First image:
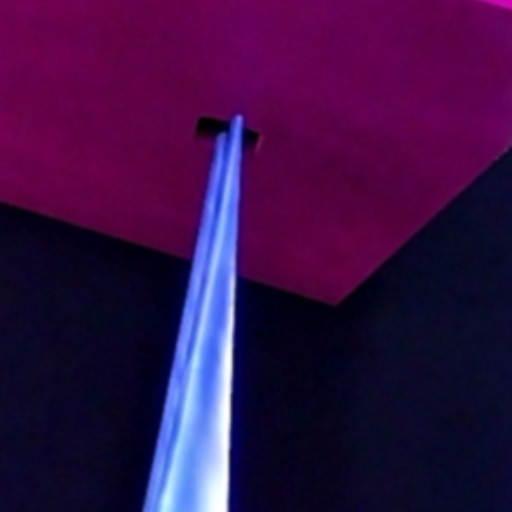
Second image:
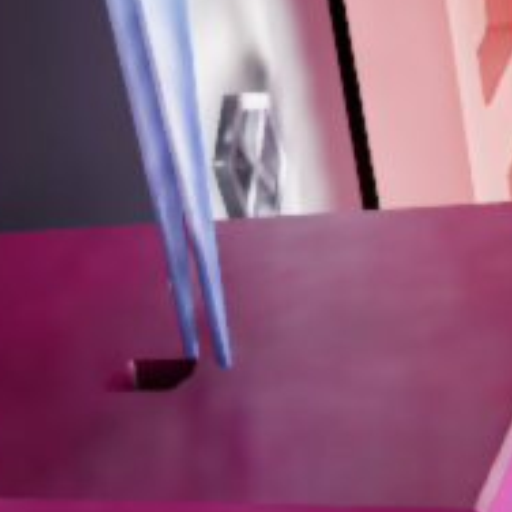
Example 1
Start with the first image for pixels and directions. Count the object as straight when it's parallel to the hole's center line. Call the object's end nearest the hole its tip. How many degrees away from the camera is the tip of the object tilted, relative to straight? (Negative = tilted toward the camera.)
7°
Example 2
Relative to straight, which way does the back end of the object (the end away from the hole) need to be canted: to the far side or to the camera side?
Far side
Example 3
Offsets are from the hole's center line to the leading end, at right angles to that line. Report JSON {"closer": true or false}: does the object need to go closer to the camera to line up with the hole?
{"closer": false}
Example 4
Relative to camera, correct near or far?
Far
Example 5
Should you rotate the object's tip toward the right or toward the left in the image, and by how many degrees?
Toward the right, 8°
